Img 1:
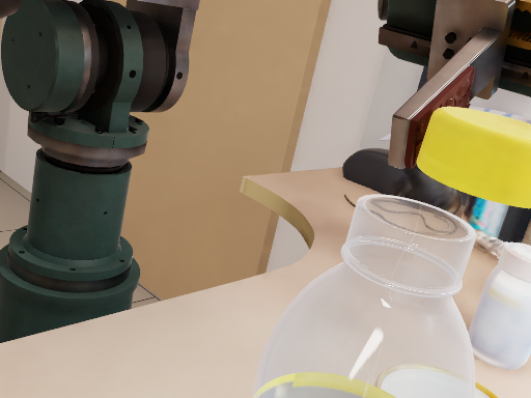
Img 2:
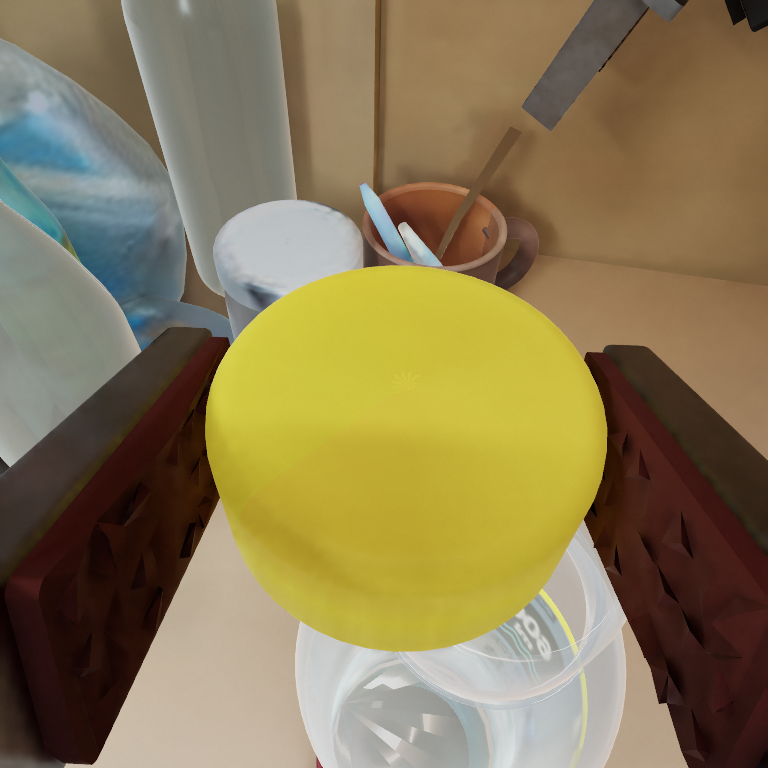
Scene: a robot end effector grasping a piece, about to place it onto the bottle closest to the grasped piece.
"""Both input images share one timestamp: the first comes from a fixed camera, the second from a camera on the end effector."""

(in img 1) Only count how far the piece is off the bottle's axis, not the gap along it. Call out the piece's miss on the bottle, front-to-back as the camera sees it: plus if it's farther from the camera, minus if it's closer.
-3.8 mm

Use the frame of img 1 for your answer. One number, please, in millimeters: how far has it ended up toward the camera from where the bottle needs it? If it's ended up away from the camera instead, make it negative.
+3.8 mm
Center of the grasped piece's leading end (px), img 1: (485, 182)
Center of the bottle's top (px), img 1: (416, 216)
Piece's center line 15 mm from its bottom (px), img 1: (502, 132)
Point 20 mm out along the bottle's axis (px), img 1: (435, 154)
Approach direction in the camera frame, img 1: [-0.21, 0.93, 0.31]
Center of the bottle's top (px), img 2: (506, 536)
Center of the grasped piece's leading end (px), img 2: (399, 475)
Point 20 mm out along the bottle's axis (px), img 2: (538, 464)
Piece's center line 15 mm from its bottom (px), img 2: (406, 398)
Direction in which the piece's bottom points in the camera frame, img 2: [-0.02, 0.63, 0.78]
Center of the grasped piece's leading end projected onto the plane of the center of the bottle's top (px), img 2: (394, 535)
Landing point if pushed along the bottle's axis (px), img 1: (466, 236)
